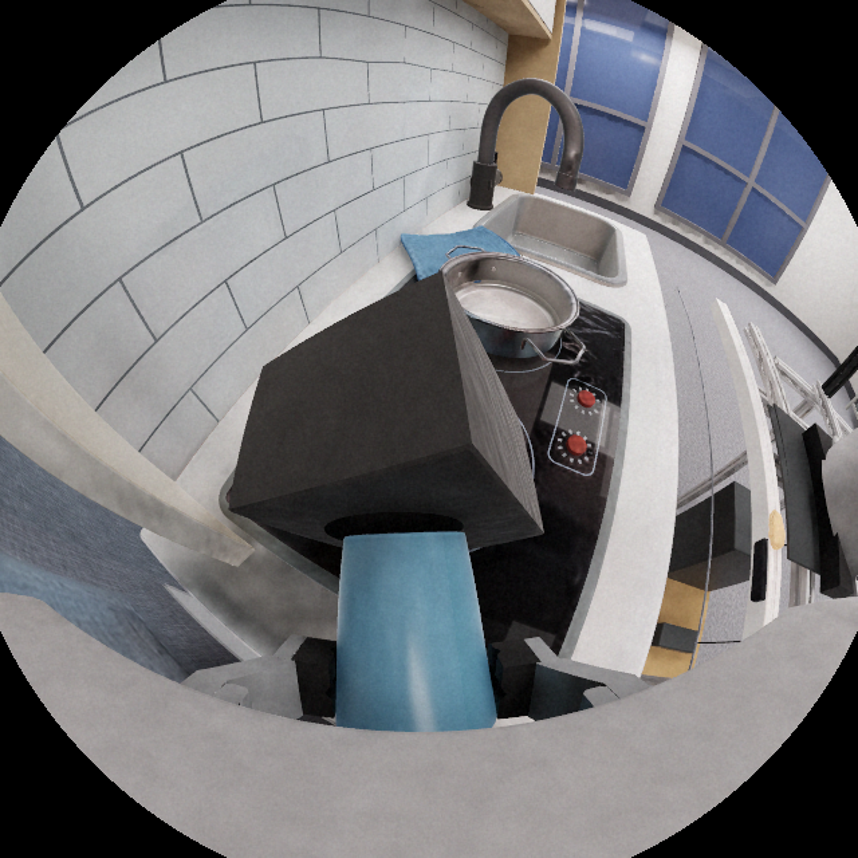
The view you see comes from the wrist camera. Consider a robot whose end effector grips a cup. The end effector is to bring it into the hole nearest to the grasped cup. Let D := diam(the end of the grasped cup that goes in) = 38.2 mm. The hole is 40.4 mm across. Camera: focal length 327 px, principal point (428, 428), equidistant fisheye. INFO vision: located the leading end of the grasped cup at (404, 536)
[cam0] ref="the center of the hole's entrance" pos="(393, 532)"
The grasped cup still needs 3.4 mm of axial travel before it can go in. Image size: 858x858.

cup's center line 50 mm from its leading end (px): (415, 711)
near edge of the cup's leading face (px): (405, 532)
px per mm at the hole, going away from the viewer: 0.8
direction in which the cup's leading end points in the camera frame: [-0.06, -0.93, 0.37]
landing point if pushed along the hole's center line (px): (403, 524)
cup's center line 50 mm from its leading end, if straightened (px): (416, 722)

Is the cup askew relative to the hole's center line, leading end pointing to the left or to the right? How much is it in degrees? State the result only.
0 deg

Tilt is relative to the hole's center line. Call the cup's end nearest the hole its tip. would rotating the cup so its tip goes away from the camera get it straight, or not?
yes

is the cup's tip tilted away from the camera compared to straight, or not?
no

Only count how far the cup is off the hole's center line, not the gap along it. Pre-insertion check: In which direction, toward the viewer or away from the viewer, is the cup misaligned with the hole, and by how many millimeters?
Toward the viewer, 8.9 mm

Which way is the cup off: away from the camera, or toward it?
toward
